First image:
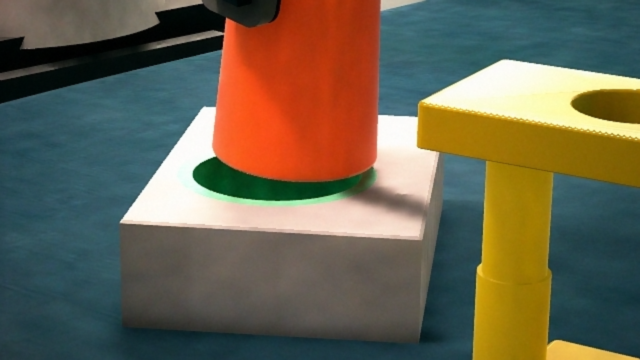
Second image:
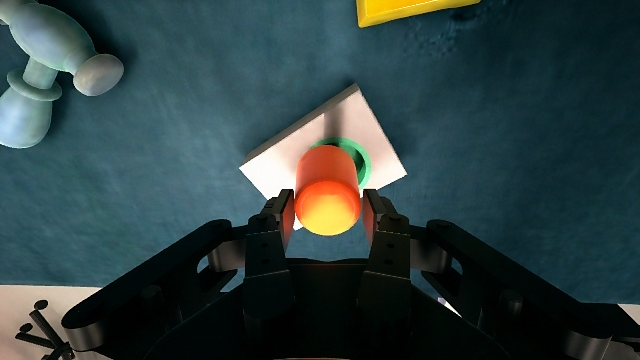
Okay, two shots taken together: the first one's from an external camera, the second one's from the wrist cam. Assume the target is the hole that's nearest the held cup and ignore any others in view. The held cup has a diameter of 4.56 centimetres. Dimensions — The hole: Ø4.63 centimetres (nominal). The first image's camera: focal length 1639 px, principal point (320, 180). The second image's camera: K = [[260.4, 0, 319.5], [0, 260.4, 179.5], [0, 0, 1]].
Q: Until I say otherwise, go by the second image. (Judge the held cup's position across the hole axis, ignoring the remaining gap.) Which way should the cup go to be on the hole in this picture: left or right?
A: right
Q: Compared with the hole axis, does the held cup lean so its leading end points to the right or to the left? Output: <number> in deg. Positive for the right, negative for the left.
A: -1
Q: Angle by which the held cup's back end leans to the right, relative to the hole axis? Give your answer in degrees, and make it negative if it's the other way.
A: 1
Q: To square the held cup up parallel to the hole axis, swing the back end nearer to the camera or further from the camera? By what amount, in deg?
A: further, 5 deg
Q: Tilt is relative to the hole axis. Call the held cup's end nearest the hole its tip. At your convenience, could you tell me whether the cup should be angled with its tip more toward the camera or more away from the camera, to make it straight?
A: Toward
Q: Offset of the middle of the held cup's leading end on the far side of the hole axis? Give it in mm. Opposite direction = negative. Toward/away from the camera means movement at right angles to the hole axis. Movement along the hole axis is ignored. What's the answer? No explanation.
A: 0
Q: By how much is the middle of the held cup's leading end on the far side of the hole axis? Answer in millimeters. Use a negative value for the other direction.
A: 0
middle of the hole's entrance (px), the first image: (277, 173)
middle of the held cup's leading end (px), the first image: (294, 151)
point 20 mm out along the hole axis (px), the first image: (277, 102)
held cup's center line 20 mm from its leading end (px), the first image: (299, 82)
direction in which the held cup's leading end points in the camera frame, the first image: [-0.07, 0.93, 0.37]
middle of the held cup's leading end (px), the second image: (326, 173)
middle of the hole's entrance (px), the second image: (335, 170)
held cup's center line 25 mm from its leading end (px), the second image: (325, 188)
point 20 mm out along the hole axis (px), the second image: (336, 183)
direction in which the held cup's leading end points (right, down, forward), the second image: [0.03, -0.43, 0.90]
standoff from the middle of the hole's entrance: 5 mm
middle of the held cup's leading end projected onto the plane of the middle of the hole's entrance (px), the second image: (326, 170)
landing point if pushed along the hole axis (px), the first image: (294, 167)
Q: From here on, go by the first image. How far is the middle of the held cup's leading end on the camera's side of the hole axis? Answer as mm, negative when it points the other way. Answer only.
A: -6
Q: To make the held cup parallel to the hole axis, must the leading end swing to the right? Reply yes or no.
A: yes
